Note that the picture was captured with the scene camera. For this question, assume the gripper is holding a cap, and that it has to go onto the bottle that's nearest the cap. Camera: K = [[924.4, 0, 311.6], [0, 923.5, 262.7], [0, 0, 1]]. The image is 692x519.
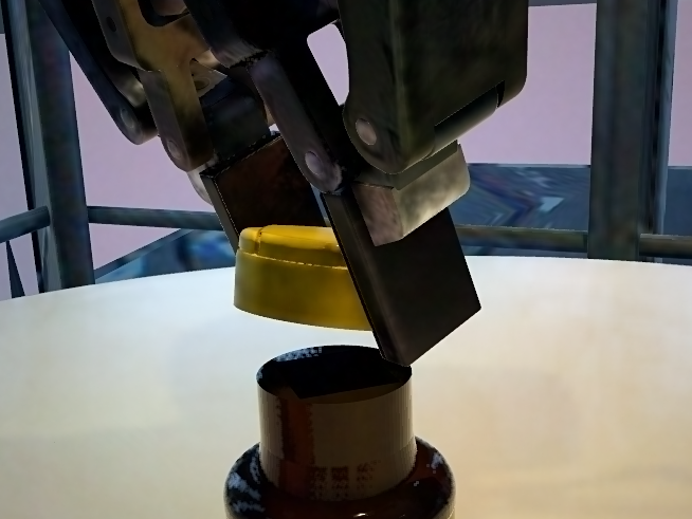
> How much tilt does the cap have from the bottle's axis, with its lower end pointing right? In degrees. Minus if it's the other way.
-9

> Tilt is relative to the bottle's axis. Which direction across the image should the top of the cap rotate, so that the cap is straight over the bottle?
Left

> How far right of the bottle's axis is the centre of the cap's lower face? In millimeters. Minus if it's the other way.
-1

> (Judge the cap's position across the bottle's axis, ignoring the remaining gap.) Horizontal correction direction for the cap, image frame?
right

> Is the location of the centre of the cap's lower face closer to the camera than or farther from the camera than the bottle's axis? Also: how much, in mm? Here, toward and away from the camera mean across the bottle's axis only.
3 mm farther

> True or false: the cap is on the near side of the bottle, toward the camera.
False

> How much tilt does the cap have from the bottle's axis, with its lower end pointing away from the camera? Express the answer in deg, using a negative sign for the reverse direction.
-10

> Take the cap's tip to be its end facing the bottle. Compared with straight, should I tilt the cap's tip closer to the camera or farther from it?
Farther from the camera.
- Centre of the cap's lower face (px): (328, 313)
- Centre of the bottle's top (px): (333, 372)
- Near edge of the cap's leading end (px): (331, 328)
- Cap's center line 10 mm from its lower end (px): (333, 265)
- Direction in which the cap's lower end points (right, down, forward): [-0.11, 0.99, 0.08]
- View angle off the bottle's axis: 68 deg
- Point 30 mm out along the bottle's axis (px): (327, 231)
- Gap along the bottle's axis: 12 mm
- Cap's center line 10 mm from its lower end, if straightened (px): (325, 266)
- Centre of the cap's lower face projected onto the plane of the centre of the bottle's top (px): (330, 366)
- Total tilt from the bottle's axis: 14 deg
